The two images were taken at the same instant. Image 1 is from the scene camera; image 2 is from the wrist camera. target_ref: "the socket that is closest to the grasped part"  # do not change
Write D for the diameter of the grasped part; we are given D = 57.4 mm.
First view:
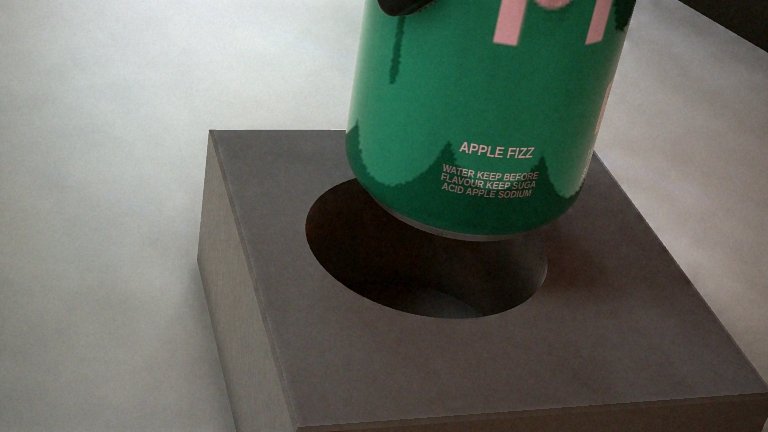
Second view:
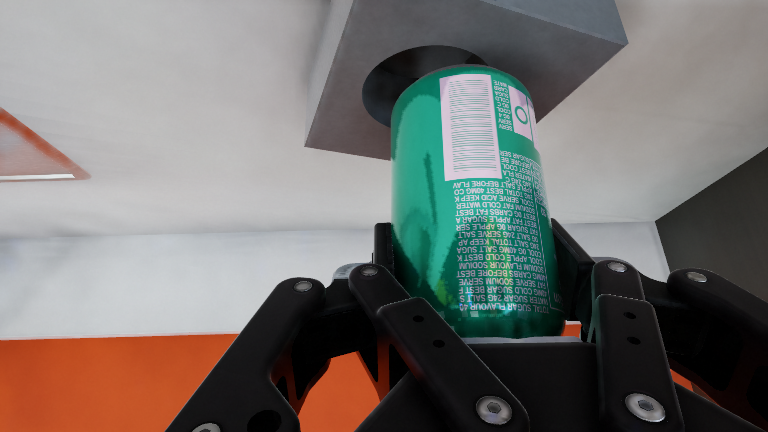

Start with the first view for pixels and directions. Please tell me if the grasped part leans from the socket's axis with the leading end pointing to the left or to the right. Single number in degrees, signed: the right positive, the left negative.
+1
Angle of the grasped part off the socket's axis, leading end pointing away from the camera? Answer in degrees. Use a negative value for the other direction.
+2
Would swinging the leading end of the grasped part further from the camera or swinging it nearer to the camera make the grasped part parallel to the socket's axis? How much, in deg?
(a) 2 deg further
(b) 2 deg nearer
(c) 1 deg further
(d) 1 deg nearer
b
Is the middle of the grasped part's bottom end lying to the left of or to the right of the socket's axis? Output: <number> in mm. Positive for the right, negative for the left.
+4.3
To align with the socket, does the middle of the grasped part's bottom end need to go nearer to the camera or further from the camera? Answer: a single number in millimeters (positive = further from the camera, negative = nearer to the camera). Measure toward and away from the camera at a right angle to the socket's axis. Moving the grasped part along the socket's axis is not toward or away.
-12.9
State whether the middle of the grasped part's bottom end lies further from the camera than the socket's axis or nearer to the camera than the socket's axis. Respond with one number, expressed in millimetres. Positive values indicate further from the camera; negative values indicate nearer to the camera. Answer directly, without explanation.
+12.9
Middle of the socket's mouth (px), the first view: (427, 240)
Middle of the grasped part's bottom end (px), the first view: (458, 183)
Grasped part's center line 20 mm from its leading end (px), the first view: (473, 112)
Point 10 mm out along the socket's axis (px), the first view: (434, 205)
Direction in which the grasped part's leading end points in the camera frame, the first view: [-0.14, 0.80, 0.58]
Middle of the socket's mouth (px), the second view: (427, 95)
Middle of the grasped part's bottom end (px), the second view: (458, 102)
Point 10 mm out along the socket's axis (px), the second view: (428, 113)
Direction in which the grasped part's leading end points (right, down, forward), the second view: [0.01, -0.92, 0.38]
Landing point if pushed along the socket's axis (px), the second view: (456, 85)
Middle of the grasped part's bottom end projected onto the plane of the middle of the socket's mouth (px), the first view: (451, 215)
